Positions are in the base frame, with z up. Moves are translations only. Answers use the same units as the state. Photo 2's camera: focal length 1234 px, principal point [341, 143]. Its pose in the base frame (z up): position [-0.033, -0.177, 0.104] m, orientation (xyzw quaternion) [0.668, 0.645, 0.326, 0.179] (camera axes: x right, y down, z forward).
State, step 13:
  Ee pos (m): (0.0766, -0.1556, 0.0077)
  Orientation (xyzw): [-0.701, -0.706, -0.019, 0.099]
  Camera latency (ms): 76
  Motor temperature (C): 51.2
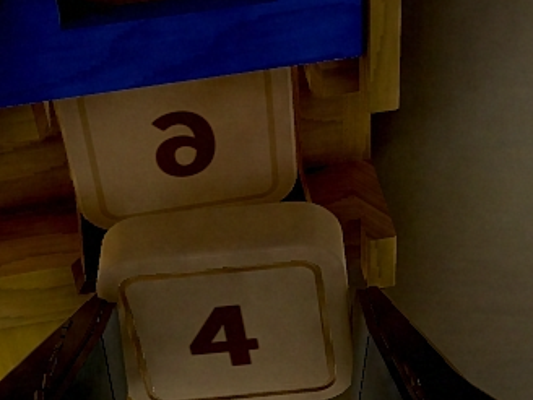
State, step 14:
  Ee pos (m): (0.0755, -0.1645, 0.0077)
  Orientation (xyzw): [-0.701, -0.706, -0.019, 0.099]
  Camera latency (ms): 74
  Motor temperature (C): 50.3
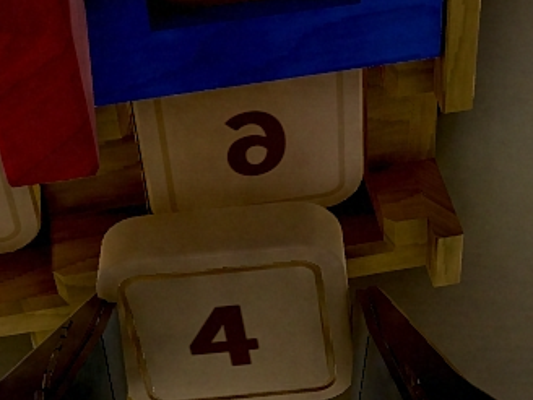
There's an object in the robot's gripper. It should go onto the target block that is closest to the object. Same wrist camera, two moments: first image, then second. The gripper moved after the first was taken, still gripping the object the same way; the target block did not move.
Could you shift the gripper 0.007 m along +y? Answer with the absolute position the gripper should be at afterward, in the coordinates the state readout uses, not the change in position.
(0.0755, -0.1575, 0.0077)
